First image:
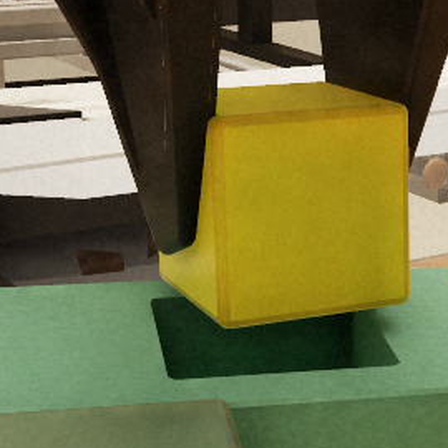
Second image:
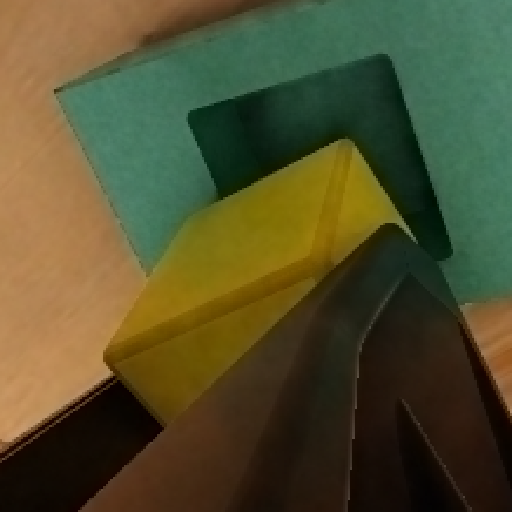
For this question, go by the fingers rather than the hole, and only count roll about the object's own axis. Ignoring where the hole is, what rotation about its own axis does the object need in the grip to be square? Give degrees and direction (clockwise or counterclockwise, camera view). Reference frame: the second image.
2.6° counterclockwise
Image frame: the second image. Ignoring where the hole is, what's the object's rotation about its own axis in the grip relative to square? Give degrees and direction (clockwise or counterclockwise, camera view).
2.6° clockwise
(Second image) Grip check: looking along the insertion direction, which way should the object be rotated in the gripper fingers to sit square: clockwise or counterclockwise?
Counterclockwise
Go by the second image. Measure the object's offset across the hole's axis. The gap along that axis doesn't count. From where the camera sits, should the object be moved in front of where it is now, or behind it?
in front
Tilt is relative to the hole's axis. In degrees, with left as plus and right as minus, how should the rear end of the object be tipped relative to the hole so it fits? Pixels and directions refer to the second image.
+3.7°
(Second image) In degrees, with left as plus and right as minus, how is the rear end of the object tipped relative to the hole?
-3.7°
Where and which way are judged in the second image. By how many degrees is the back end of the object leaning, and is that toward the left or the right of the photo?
3.7°, toward the right.
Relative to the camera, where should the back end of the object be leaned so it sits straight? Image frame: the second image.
Toward the camera
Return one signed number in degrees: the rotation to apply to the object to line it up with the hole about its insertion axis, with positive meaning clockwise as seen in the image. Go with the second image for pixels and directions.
11.6
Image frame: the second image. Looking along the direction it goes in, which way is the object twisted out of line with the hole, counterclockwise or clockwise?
It's twisted 11.6° counterclockwise out of line.
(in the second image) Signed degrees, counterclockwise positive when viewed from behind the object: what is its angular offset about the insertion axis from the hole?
+11.6
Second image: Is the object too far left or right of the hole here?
right
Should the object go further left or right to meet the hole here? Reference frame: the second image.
left
